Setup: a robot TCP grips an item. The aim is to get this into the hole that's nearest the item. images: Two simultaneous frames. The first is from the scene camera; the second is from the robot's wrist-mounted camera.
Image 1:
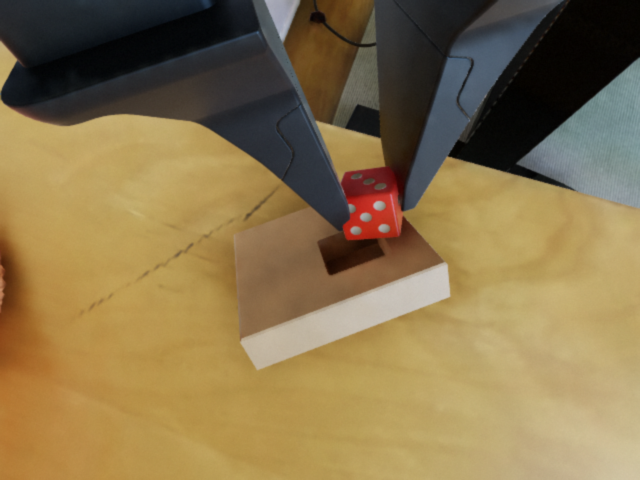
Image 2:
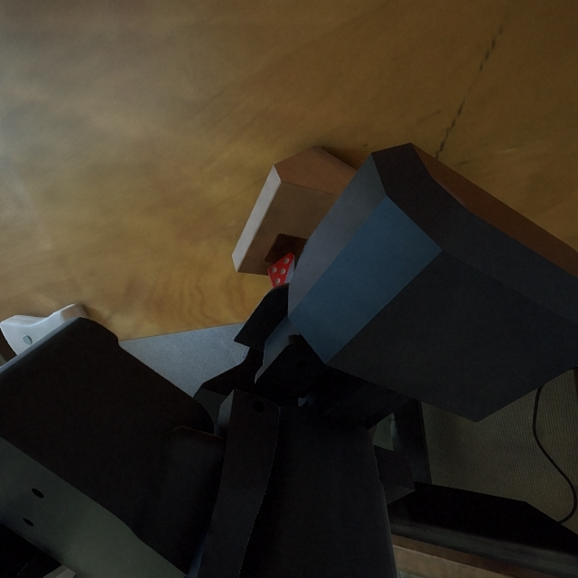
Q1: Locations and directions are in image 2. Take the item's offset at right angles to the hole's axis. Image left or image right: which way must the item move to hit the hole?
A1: Image right

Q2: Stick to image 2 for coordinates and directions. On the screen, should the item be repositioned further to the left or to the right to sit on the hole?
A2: It should be repositioned further to the right.

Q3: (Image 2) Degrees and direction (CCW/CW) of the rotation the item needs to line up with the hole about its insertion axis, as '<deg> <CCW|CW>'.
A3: 26 CCW

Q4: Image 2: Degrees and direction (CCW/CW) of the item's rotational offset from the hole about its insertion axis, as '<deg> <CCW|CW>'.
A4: 26 CW

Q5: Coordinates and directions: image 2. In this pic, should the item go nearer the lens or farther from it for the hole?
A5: Nearer

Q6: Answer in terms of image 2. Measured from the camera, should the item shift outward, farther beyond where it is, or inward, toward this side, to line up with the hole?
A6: Inward

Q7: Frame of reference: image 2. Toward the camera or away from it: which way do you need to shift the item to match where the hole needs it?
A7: Toward
